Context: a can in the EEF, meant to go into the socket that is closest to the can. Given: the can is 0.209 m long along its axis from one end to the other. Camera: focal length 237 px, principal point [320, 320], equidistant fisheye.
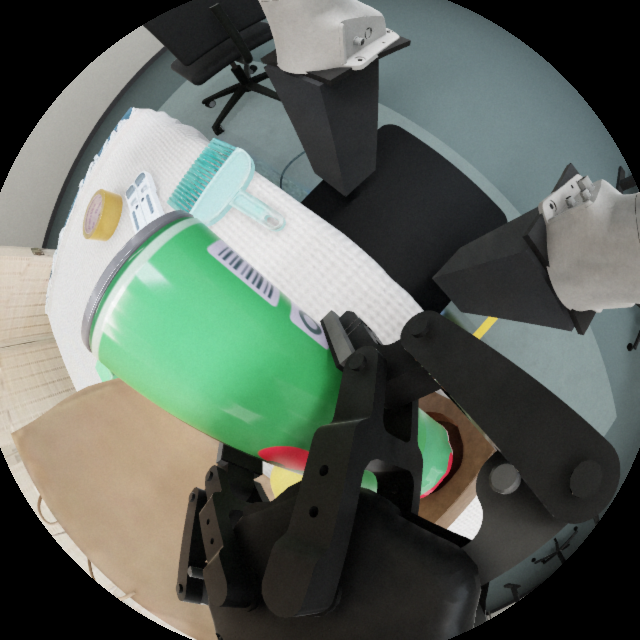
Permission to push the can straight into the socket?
No. Shift the can 7.2 mm right and 2.7 mm toward the top of the picture. Then slide it straight in.
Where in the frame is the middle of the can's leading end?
[410, 458]
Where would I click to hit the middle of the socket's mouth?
[420, 453]
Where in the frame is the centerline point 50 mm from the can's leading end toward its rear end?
[378, 442]
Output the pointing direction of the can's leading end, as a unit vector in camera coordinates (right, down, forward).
[0.69, 0.60, 0.41]
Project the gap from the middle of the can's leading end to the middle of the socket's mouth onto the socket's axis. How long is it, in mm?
4.9 mm
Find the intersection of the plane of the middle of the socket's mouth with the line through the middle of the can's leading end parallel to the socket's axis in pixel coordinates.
[413, 459]
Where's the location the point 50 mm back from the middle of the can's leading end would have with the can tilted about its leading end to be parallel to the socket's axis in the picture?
[377, 441]
